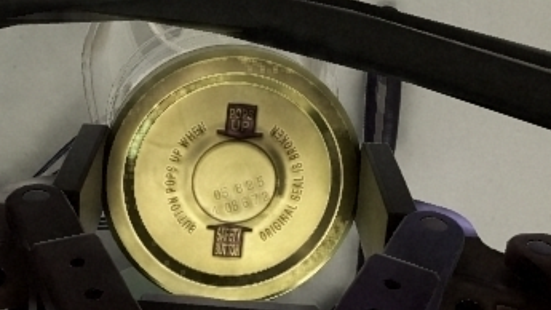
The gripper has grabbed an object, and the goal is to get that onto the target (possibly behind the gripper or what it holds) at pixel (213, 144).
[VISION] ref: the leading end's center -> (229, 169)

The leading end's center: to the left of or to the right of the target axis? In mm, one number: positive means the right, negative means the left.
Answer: 3.9
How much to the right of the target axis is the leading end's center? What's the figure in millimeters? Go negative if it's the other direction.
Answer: 3.9
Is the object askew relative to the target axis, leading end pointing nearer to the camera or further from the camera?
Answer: Further
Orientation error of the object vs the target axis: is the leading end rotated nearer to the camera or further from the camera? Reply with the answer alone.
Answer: Further
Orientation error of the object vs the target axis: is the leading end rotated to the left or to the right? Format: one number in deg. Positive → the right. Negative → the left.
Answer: -4.7
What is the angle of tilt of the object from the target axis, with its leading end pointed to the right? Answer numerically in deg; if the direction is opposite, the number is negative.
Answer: -4.7
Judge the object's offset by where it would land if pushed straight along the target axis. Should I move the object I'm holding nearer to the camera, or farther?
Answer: I should move it nearer.
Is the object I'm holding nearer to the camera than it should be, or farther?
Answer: It's farther than it should be.
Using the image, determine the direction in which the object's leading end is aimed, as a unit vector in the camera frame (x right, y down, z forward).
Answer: [-0.09, -0.10, 0.99]
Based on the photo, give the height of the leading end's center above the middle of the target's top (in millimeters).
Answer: 10.0 mm
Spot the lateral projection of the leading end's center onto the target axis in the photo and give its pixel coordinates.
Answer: (214, 161)
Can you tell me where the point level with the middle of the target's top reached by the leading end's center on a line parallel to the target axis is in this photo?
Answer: (228, 152)
